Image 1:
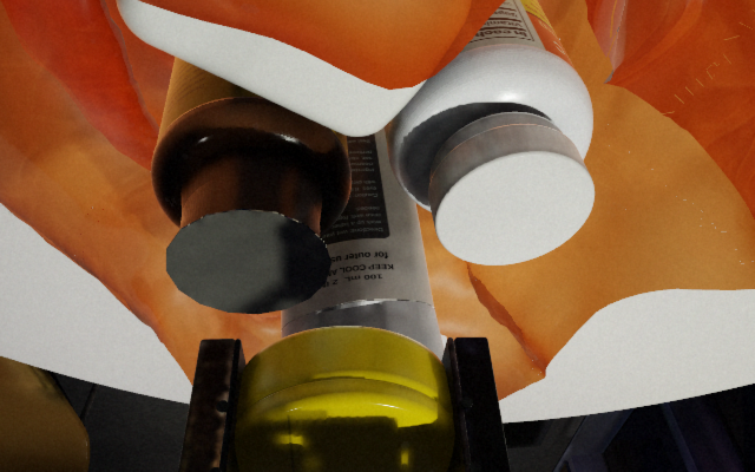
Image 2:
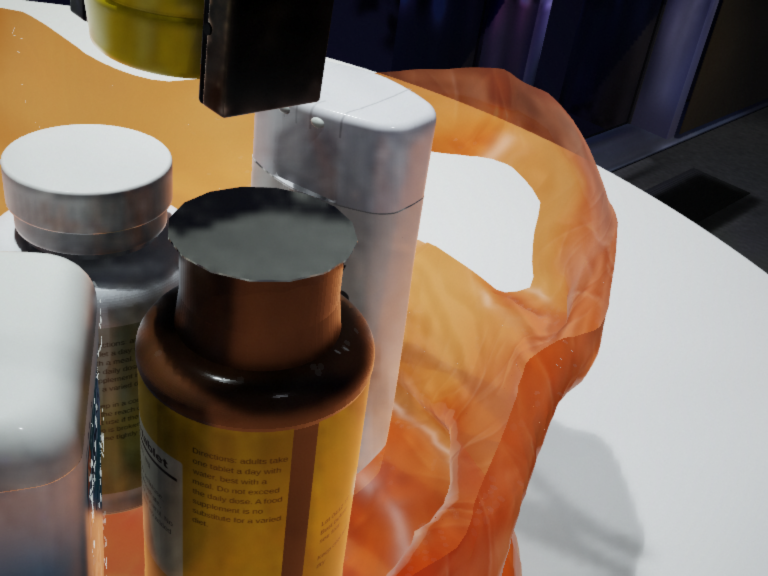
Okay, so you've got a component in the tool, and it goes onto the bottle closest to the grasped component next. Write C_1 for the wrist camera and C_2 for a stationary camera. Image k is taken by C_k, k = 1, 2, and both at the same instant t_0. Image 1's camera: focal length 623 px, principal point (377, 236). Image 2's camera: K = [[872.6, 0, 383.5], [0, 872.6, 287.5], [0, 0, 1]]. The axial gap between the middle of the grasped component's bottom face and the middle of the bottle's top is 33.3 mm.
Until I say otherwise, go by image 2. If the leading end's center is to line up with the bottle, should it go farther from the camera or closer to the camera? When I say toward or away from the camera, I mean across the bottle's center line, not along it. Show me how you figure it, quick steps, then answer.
Image 2: leading end at (201, 32), bottle at (263, 229)
Image 1: leading end at (344, 390), bottle at (250, 267)
Let g be the gap along the axis, d the offset away from image 2's camera, and s the offset to the right in image 2
s ≈ -12.9 mm
In image 2 it looks 35.8 mm out along the axis: 0.87 g + 0.49 d + 0.02 s = 35.8
In image 1 it looks 18.9 mm across the axis (right is positive): 0.88 d - 0.48 s = 18.9
Solving: g = 33.3 mm, d = 14.4 mm
Answer: closer
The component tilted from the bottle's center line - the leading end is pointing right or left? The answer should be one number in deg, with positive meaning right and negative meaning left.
+1
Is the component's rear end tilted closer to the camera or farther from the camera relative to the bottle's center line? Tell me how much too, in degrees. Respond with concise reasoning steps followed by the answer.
If it were straight, the component would be seen about 73° from end-on
It's seen about 68° from end-on
Its rear end leans 73 - 68 = 5° closer to the camera, so its leading end points farther from the camera
Answer: 5° closer
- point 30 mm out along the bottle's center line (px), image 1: (244, 386)
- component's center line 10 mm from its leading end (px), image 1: (345, 438)
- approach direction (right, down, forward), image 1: [-0.10, -0.74, 0.67]
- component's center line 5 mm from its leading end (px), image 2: (200, 6)
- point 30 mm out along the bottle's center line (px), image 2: (271, 82)
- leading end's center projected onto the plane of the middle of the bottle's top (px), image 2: (199, 192)
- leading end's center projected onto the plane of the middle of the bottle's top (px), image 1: (335, 258)
